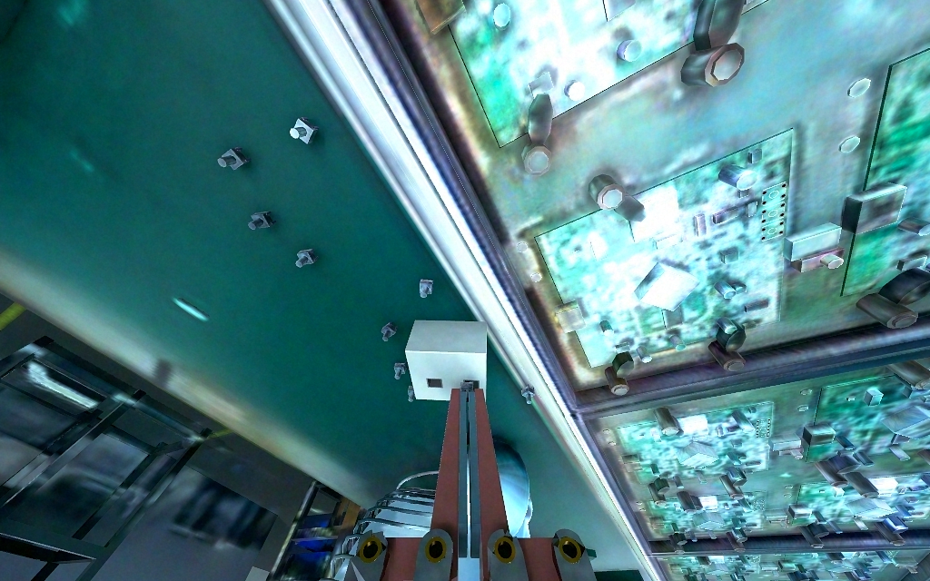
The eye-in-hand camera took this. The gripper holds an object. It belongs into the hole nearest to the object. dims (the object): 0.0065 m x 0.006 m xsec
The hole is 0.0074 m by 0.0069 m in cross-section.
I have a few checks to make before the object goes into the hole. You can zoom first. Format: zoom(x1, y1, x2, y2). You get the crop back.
zoom(430, 340, 530, 440)
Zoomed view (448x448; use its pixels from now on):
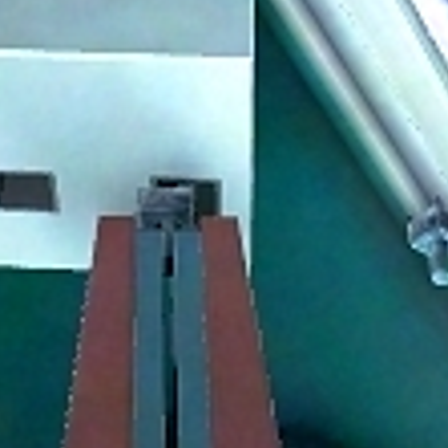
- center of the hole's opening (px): (186, 198)
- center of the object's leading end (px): (169, 197)
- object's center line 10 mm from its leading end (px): (167, 262)
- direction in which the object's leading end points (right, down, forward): [0.02, -0.42, 0.91]
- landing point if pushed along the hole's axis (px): (170, 184)

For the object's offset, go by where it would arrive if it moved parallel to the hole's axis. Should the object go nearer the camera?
No

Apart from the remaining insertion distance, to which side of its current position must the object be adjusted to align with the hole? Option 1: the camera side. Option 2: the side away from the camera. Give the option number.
2

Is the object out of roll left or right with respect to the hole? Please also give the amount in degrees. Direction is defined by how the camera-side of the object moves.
Hard to tell from this view: probably between 17° left and 12° right. A closer look or another angle would help.

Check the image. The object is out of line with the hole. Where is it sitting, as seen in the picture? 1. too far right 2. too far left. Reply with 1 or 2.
2

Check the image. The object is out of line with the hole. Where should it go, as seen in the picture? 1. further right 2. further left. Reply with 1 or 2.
1

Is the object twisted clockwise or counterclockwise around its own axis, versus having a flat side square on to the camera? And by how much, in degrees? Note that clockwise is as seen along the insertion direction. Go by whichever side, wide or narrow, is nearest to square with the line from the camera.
Unclear from this view: probably between 4° clockwise and 25° counterclockwise. I'd look again from closer, or from another side.

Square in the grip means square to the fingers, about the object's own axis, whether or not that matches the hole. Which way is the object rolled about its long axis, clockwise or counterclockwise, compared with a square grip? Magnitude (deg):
Can't tell exactly from this view: somewhere between 12° clockwise and 17° counterclockwise. I'd look again from closer, or from another side.

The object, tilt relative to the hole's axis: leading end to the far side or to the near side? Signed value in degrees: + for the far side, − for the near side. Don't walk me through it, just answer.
11
